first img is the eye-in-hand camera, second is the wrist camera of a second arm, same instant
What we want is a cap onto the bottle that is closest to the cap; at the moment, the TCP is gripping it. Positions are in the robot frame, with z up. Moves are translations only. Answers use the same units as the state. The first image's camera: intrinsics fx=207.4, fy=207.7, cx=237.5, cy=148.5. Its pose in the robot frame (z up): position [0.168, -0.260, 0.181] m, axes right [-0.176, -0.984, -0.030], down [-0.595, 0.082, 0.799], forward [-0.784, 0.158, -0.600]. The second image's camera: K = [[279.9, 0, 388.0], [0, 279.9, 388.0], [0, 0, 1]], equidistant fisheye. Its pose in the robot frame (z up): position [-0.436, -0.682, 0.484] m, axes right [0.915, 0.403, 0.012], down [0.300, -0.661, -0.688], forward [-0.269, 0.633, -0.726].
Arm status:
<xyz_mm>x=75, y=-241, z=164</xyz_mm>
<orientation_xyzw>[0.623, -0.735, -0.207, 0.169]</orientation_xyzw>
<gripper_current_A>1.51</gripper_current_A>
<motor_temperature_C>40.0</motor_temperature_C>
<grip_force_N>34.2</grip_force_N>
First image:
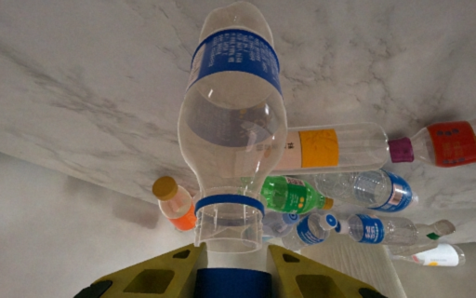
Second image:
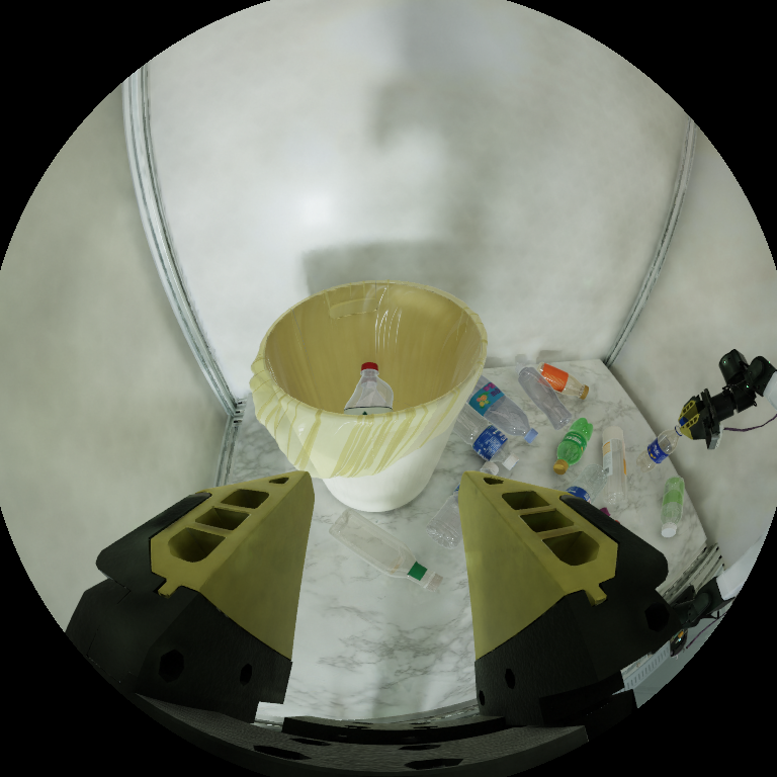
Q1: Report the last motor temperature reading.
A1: 40.0 C
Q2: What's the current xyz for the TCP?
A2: x=75, y=-241, z=164
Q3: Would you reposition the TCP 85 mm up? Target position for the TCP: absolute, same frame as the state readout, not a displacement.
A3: x=75, y=-241, z=249
